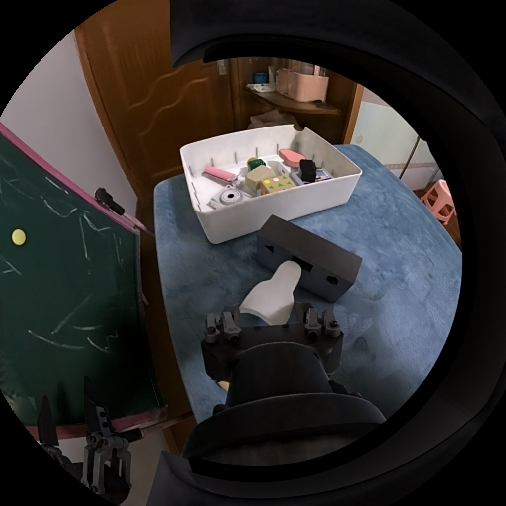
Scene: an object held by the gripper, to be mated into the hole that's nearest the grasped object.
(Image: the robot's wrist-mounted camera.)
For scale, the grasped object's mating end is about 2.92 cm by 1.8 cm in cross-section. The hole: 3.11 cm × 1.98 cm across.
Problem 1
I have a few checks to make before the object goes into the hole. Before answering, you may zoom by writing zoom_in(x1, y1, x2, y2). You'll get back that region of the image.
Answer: zoom_in(220, 220, 350, 350)
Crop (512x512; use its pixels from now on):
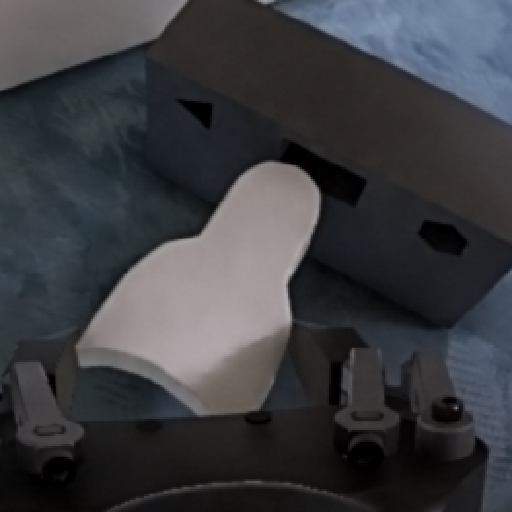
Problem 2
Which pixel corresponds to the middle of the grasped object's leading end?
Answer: [293, 179]
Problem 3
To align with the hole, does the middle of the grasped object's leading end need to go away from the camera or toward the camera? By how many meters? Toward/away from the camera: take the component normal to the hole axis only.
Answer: Toward, 0.0024 m
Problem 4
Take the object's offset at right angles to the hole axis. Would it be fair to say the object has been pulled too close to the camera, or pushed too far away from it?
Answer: pushed
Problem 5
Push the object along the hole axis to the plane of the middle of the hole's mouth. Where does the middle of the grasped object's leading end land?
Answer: [301, 166]
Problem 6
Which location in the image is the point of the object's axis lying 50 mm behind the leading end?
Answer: [216, 300]
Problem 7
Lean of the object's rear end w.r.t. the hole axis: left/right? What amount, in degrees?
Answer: Left, 1 degree
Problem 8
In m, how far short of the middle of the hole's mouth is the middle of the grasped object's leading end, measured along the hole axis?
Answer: 0.0058 m
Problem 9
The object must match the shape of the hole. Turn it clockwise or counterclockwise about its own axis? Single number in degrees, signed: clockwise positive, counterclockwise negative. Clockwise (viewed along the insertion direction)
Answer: +1
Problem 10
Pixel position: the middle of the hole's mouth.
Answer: [319, 173]
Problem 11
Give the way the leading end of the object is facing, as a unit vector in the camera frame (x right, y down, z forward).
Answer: [0.55, -0.70, 0.45]
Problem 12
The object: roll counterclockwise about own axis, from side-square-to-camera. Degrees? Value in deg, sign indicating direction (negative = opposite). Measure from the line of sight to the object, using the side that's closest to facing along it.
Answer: +9
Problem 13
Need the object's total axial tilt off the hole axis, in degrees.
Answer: 1 degree
